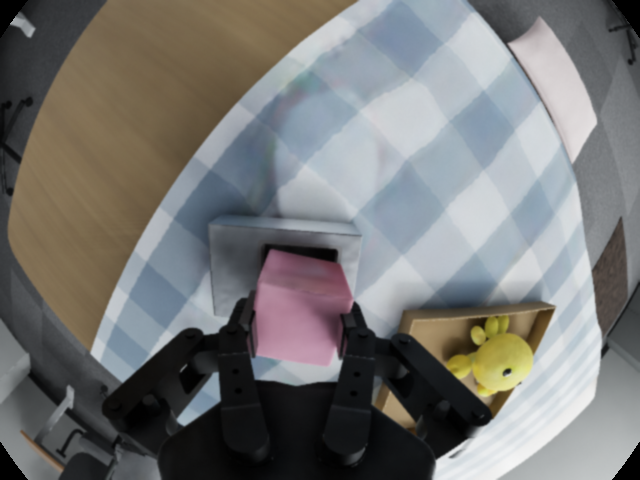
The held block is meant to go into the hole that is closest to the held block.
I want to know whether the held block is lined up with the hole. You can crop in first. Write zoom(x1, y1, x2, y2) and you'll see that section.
zoom(220, 220, 370, 370)
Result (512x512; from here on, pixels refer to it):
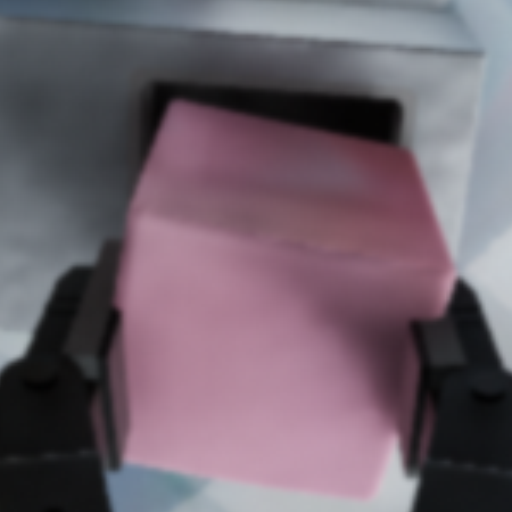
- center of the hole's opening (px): (264, 209)
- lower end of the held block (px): (268, 232)
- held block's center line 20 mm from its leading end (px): (266, 282)
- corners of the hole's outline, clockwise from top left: (141, 79), (405, 99), (377, 323), (140, 305)
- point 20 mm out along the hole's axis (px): (260, 257)
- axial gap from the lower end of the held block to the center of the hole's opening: 1 mm
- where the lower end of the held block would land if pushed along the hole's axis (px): (268, 230)
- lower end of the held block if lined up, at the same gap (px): (264, 211)

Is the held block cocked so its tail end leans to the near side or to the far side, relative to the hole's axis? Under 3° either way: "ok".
ok

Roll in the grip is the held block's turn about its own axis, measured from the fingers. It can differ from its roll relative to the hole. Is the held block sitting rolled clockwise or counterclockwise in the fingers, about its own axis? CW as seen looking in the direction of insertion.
clockwise

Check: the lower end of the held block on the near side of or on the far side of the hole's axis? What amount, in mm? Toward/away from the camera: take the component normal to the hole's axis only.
5 mm to the far side

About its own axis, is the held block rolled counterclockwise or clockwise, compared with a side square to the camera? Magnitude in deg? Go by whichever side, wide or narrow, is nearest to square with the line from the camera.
10° clockwise

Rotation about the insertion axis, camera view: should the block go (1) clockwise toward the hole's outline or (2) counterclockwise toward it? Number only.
2
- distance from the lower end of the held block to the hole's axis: 5 mm
